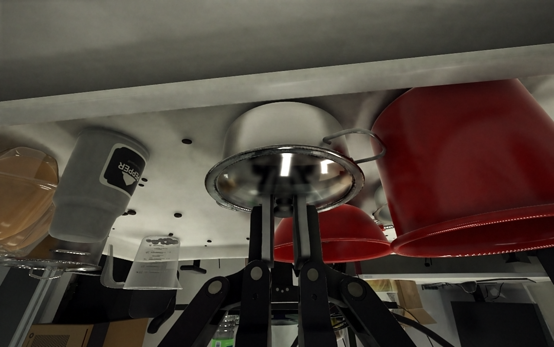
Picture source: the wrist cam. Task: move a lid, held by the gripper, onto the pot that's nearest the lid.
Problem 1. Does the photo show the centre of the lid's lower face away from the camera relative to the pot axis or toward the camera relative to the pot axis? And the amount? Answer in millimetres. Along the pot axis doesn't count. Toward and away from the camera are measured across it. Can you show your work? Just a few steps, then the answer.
Leading end at (283, 188), pot at (285, 189)
Gap along the axis ≈ 4.2 mm
Pushed straight on, it lands at (283, 182)
Its miss has a component of 6.4 px toward the camera
Scale that way ≈ 0.67 px/mm
Offset = 6.4 / 0.67 = 9.6 mm
=> toward, 9.6 mm

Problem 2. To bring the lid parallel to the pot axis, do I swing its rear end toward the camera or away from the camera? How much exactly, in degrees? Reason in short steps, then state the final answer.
If it were straight, the lid would be seen about 64° from end-on
It's seen about 65° from end-on
Its rear end leans 65 - 64 = 1° away from the camera, so its leading end points toward the camera
=> toward, 1 deg

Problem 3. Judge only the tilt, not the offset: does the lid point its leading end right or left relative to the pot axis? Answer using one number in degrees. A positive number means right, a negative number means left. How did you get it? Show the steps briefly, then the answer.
Leading end at (283, 188)
10 mm back along its center line: (284, 203)
If it were straight, that would be at (284, 203)
The difference has a component of 0.0 px left
At about 1.63 px/mm, that's 0.0 / 1.63 = 0.0 mm
Its rear end leans asin(0.0 / 10) = 0° that way
=> 0

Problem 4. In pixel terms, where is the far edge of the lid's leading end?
(284, 211)

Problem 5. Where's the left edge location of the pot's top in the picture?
(213, 191)

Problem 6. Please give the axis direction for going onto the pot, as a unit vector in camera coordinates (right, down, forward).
[-0.01, -0.87, 0.50]

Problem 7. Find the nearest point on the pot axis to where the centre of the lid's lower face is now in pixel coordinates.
(285, 194)

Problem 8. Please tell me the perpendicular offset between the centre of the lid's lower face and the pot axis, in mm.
9.6 mm
